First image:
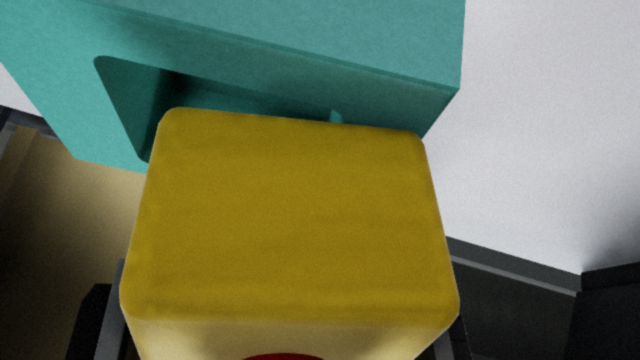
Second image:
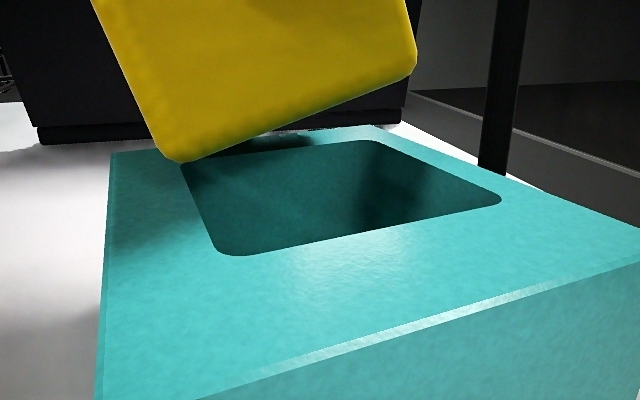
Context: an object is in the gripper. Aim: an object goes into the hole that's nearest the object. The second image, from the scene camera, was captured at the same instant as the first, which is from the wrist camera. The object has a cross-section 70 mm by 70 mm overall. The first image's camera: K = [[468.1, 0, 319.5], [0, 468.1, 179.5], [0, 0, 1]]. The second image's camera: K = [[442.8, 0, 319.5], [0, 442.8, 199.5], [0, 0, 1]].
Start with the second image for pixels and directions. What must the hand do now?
Swing the object's back end 17° right and 4° to the near side, pivoting on its leading end. Shift the object 13.2 mm right and 19.7 mm to the near side. Then guide it straight in.
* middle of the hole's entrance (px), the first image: (224, 142)
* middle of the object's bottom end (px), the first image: (284, 188)
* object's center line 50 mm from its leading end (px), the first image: (281, 347)
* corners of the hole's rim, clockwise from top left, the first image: (86, 50), (347, 112), (312, 200), (140, 162)
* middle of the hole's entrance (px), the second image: (321, 178)
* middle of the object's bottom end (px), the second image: (274, 117)
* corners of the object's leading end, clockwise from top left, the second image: (168, 147), (328, 87), (420, 74), (178, 169)
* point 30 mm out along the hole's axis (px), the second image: (319, 68)
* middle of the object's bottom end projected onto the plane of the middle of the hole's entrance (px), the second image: (276, 160)
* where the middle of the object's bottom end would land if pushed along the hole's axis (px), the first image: (292, 149)
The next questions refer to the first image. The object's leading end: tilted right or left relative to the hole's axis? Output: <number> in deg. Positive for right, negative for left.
-8
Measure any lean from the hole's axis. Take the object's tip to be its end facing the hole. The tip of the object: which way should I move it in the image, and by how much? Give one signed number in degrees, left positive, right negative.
-8°
